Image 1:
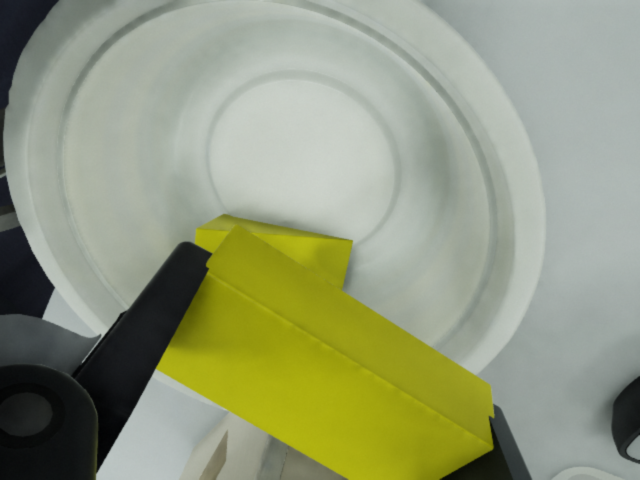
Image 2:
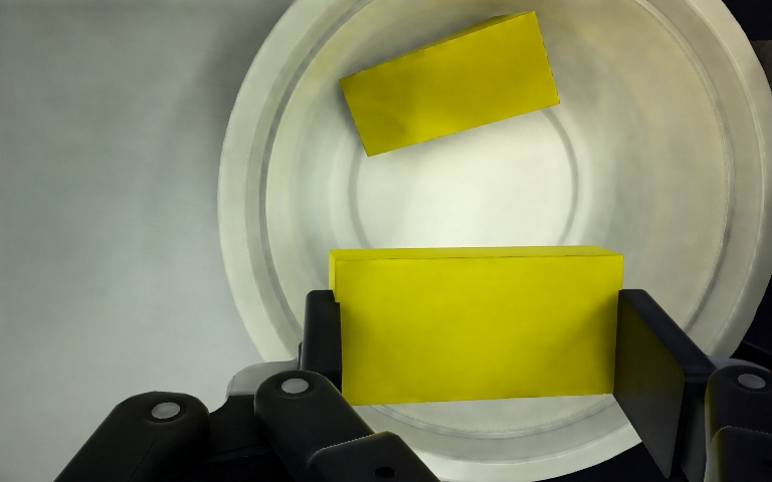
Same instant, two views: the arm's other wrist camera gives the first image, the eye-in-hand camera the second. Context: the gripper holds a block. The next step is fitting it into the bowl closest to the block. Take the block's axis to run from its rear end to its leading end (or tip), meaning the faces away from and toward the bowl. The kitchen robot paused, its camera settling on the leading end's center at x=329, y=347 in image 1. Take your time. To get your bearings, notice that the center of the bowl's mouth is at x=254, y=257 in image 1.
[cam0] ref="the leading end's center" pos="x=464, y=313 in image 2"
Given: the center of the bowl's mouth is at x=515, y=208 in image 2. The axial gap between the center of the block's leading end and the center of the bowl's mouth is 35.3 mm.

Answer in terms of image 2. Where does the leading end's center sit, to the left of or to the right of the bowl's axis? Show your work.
Leading end at x=464, y=313, bowl at x=515, y=208
Gap along the axis ≈ 35.3 mm
Pushed straight in, it lands at x=433, y=281
Its miss has a component of 80.3 px left
Scale that way ≈ 3.71 px/mm
Offset = 80.3 / 3.71 = 21.6 mm
Answer: left
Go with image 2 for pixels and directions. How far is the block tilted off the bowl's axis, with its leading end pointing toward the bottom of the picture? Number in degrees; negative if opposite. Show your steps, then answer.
Leading end at x=464, y=313
10 mm back along its center line: x=476, y=324
If it were straight, that would be at x=475, y=324
The difference has a component of 0.7 px toward the top of the picture
At about 4.69 px/mm, that's 0.7 / 4.69 = 0.1 mm
Its rear end leans asin(0.1 / 10) = 1° that way, so its leading end points toward the bottom of the picture
Answer: +1
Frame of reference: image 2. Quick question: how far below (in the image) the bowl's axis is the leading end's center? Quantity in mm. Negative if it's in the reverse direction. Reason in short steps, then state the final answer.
Leading end at x=464, y=313, bowl at x=515, y=208
Gap along the axis ≈ 35.3 mm
Pushed straight in, it lands at x=433, y=281
Its miss has a component of 71.9 px toward the bottom of the picture
Scale that way ≈ 3.75 px/mm
Offset = 71.9 / 3.75 = 19.2 mm
Answer: +19.2
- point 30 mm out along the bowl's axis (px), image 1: x=214, y=329
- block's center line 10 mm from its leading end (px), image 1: x=318, y=385
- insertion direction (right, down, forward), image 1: [0.19, -0.53, 0.82]
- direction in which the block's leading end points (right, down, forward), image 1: [0.22, -0.53, 0.82]
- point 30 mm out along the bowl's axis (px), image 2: x=553, y=222
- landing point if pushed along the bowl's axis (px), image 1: x=352, y=253
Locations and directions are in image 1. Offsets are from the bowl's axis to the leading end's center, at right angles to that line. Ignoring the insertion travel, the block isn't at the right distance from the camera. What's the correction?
Move it farther from the camera.
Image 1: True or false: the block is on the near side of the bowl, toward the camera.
True
